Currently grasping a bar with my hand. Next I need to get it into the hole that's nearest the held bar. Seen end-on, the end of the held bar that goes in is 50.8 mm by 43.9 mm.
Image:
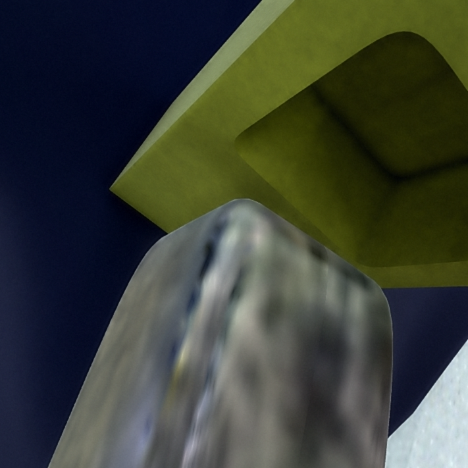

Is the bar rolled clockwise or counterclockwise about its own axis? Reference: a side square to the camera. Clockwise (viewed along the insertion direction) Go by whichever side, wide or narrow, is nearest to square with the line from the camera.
Clockwise
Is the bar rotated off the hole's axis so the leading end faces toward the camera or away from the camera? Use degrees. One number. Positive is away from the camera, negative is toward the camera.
0.4
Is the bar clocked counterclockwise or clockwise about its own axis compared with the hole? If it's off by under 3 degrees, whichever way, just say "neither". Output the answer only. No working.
neither
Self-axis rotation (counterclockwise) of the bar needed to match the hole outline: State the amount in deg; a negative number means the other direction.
0.4
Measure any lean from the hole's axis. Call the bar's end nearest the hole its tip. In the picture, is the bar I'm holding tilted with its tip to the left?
Yes
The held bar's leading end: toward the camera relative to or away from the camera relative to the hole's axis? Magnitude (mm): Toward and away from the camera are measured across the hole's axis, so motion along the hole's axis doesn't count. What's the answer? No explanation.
16.9 mm away
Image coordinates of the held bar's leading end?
[267, 254]
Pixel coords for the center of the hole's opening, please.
[378, 190]
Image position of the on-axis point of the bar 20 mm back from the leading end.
[247, 332]
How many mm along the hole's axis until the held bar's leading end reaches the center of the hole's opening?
16.3 mm
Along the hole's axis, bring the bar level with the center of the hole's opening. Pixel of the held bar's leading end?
[293, 203]
